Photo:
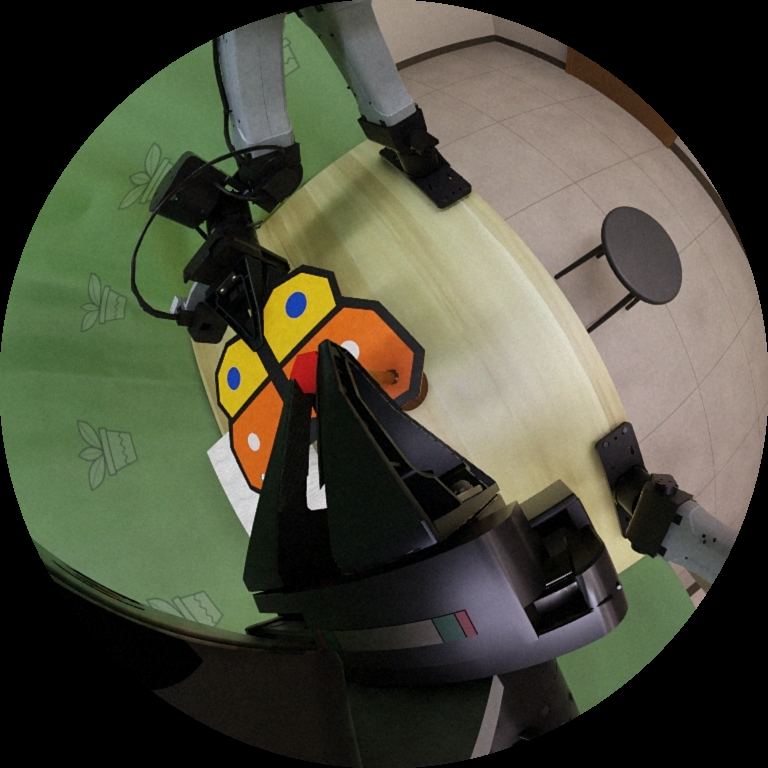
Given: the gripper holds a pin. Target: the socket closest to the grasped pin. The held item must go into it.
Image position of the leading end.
(389, 378)
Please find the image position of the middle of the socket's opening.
(391, 377)
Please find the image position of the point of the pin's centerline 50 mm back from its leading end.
(350, 375)
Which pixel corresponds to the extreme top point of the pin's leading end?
(389, 371)
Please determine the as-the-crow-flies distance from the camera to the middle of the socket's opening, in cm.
17.0 cm
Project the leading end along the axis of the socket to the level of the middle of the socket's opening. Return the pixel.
(389, 378)
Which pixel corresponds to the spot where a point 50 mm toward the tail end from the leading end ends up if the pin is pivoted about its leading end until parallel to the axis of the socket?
(355, 379)
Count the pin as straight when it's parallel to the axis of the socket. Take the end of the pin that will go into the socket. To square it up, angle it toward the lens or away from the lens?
Away from the lens
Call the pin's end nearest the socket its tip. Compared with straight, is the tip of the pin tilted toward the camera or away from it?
The tip is tilted 3° toward the camera.
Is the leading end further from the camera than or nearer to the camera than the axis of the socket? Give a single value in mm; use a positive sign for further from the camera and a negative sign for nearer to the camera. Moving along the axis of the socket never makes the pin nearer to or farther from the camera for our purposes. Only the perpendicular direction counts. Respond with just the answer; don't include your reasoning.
+1
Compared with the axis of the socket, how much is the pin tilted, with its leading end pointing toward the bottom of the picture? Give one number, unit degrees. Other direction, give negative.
+2
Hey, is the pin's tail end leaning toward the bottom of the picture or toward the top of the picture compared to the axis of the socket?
up
